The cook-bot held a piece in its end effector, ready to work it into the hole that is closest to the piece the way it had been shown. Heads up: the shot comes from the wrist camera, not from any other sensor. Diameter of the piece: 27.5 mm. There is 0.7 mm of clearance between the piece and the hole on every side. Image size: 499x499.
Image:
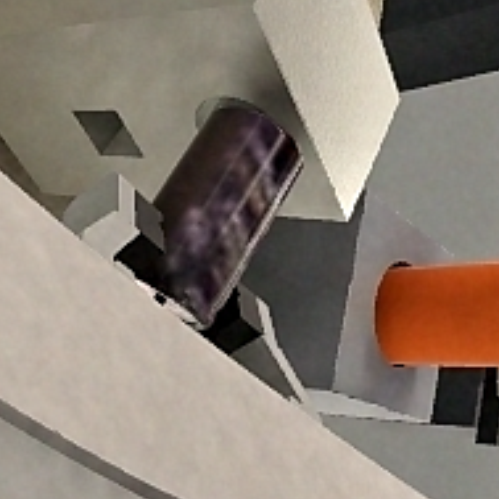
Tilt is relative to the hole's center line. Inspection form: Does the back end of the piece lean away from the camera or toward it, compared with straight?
The back end leans 12° away from the camera.
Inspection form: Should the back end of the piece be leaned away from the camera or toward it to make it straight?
The back end should be leaned 12° toward the camera.
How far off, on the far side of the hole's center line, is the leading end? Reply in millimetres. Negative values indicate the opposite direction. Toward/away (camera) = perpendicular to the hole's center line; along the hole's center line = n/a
-13
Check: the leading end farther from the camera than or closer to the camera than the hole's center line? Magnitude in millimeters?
Closer, 13 mm
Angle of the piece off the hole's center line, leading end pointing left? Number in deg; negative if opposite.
0
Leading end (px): [258, 137]
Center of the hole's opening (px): [240, 135]
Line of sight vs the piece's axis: 64 degrees
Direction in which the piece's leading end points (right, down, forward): [0.50, -0.76, 0.42]
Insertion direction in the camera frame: [0.44, -0.67, 0.60]
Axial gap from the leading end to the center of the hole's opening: 8 mm
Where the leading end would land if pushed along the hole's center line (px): [269, 118]
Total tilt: 12 degrees
